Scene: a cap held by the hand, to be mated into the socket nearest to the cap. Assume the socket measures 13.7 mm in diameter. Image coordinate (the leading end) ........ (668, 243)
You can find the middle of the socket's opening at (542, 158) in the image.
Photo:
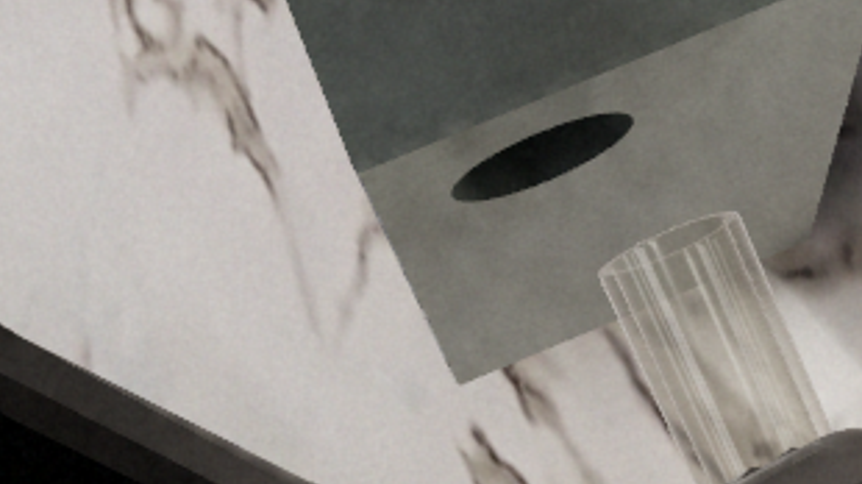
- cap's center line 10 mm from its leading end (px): (728, 377)
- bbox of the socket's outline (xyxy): [451, 112, 633, 201]
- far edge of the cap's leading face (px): (672, 255)
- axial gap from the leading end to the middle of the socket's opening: 9 mm
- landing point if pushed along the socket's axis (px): (616, 125)
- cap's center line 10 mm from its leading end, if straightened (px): (727, 377)
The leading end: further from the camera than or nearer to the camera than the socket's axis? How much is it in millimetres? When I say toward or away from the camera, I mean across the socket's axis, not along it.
0 mm
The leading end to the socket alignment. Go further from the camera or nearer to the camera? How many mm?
0 mm
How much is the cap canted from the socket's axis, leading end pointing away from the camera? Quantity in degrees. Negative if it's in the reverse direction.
-1
